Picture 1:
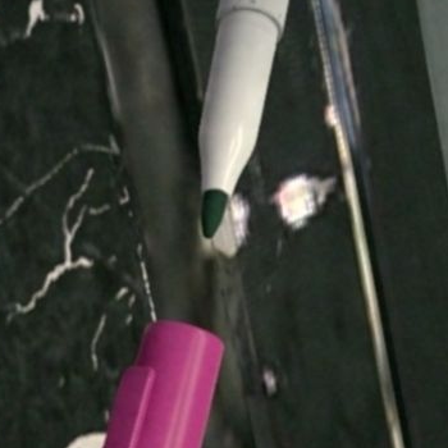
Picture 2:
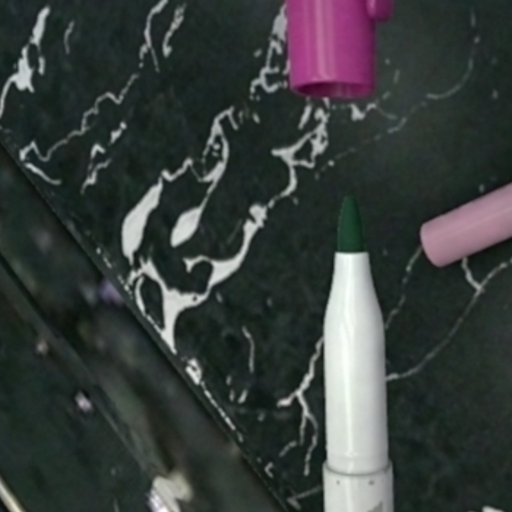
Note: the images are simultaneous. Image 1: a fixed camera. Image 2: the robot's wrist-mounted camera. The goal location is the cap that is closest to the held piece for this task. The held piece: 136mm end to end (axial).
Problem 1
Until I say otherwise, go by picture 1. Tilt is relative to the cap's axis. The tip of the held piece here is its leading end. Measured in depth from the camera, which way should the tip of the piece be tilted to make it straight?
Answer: Away from the camera
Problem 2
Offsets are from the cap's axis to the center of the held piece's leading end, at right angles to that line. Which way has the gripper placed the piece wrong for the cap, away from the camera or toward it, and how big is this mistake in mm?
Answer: Toward the camera, 4.4 mm.
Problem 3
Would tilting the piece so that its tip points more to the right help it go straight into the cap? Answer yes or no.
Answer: no
